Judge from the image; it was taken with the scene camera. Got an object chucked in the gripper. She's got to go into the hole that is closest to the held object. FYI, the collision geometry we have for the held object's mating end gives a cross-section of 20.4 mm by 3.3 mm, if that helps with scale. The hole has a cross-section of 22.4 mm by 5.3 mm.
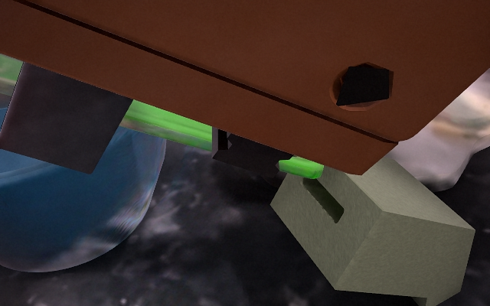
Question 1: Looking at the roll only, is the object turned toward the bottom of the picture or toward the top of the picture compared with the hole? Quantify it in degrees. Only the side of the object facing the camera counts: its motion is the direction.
up, 3°
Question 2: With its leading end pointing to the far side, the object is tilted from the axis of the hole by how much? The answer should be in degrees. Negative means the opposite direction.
-18
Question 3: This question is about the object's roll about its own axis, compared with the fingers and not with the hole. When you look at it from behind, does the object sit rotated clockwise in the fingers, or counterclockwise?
counterclockwise
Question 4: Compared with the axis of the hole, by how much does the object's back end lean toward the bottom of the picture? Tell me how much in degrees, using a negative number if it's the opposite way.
-3
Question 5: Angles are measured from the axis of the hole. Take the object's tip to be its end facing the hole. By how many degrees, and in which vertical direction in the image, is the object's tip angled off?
3° down
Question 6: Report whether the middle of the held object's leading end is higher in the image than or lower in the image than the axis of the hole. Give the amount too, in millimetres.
higher, 8.7 mm
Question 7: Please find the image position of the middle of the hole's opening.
[321, 195]
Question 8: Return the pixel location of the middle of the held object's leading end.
[320, 165]
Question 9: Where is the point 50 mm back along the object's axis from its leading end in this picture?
[161, 119]
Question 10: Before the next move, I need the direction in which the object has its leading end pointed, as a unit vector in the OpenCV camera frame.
[0.92, 0.26, 0.29]
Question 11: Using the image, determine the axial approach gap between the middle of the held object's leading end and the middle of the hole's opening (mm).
2.8 mm
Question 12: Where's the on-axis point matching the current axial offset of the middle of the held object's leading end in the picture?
[314, 194]
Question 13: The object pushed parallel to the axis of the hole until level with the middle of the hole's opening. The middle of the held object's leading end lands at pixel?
[327, 167]
